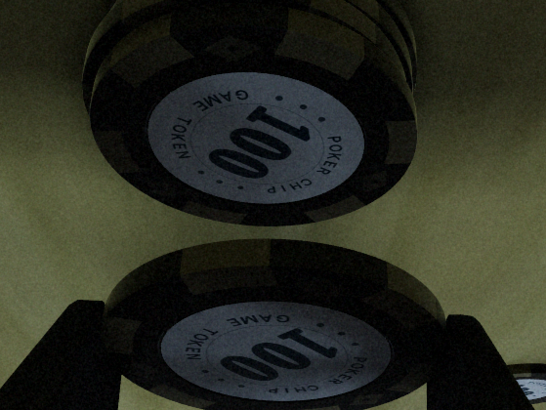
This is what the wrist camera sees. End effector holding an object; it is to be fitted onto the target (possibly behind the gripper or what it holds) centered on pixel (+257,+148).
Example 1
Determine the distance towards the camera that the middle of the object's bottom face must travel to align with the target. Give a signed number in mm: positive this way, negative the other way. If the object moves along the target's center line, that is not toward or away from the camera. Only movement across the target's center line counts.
+6.3

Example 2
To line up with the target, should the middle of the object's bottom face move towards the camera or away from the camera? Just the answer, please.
towards

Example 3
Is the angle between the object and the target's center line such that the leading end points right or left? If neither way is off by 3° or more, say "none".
none

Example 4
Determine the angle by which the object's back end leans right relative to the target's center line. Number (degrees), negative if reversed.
-1

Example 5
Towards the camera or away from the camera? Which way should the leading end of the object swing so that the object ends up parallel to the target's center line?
towards

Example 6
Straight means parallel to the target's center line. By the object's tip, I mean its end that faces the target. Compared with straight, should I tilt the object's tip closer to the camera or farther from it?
Closer to the camera.

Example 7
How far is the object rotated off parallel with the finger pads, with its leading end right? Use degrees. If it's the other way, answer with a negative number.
0

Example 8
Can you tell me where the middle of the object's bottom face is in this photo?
(278, 334)

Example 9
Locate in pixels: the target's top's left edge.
(90, 137)

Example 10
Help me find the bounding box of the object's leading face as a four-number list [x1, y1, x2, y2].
[105, 237, 445, 397]

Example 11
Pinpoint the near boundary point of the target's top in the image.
(259, 24)

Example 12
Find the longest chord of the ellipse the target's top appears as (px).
330 px

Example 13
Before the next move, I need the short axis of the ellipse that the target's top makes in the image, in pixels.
198 px

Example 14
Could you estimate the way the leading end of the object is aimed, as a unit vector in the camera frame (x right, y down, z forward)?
[-0.01, -0.85, 0.53]

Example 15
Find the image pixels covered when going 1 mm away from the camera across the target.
4.8

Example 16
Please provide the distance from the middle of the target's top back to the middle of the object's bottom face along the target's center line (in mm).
22.5 mm

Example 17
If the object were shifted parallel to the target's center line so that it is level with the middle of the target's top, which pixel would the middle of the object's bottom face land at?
(283, 178)
